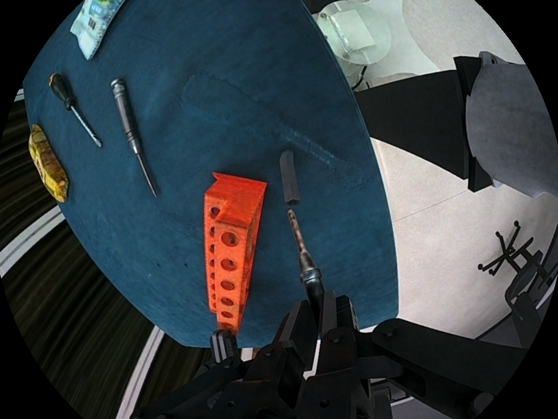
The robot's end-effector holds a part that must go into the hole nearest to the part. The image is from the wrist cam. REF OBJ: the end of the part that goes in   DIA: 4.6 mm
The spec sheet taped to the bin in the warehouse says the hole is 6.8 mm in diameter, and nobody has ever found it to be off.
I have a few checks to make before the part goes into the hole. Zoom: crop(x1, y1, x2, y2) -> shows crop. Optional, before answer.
crop(230, 180, 330, 280)
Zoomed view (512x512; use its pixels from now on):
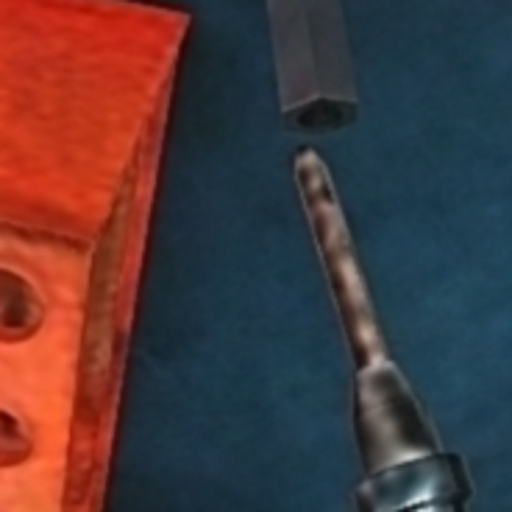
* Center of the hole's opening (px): (320, 117)
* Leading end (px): (303, 148)
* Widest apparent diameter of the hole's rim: 47 px
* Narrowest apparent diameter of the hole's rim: 20 px
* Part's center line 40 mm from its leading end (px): (388, 415)
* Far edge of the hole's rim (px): (321, 127)
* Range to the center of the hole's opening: 14.4 cm
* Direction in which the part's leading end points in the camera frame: [-0.23, -0.81, 0.54]
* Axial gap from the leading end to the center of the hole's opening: 5.1 mm
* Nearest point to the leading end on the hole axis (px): (325, 149)
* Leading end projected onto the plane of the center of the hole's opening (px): (299, 116)
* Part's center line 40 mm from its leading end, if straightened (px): (342, 435)
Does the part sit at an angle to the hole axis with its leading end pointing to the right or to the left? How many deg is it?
Left, 9°
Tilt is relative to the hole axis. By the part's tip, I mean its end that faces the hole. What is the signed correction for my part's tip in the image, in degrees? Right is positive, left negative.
9°
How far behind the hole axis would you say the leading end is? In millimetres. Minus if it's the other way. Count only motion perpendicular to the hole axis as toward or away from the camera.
-1.4
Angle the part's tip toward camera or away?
toward
